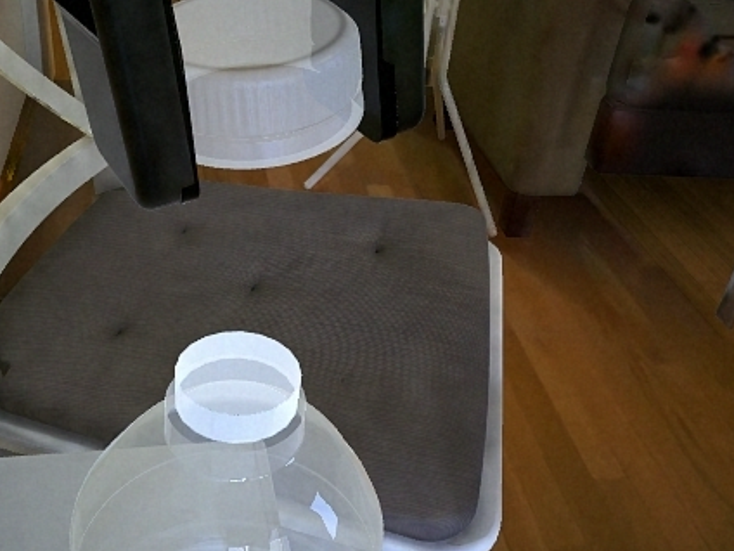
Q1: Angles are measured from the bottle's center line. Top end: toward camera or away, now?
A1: toward
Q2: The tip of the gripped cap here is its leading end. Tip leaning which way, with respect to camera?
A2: Away from the camera.
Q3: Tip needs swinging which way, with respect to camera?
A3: Toward the camera.
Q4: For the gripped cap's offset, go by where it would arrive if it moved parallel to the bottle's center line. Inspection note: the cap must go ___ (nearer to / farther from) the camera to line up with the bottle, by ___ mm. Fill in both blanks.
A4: Farther from, 10.4 mm
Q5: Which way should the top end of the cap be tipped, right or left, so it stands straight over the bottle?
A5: It should be tipped right.
